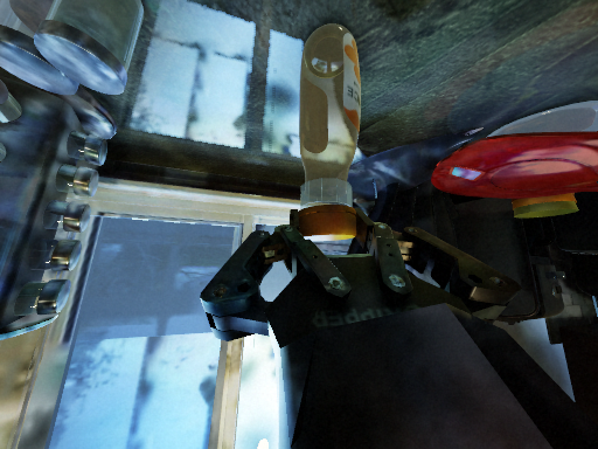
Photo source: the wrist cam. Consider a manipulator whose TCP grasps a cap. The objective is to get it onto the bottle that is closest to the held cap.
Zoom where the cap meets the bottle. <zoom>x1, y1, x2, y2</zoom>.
<zoom>280, 150, 400, 270</zoom>
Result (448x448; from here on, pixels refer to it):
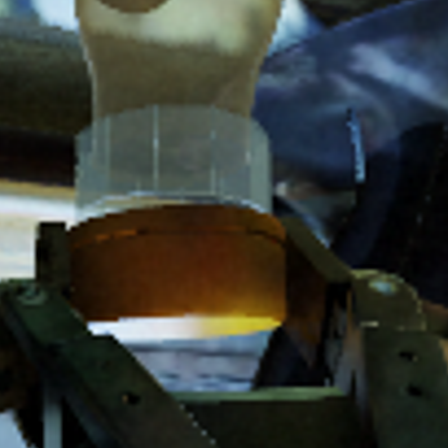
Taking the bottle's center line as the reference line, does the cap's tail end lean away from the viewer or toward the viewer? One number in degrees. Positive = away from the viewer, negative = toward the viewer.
0
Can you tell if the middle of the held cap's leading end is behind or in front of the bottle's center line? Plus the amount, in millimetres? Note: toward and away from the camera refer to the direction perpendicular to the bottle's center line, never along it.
Unclear from this view: probably between 6.0 mm in front and 11.0 mm behind. A closer look or another angle would help.
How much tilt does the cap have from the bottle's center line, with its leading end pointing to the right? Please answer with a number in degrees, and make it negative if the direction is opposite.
-3
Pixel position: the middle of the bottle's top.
(169, 221)
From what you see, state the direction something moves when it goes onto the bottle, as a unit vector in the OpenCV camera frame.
[0.04, -0.98, 0.19]
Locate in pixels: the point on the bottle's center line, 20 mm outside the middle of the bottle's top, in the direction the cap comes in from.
(168, 300)
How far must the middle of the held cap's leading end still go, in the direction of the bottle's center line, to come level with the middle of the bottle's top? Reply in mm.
3.6 mm
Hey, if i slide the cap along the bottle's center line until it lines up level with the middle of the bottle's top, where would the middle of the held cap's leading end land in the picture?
(168, 221)
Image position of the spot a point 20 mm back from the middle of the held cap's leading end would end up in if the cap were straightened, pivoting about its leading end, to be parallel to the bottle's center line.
(167, 315)
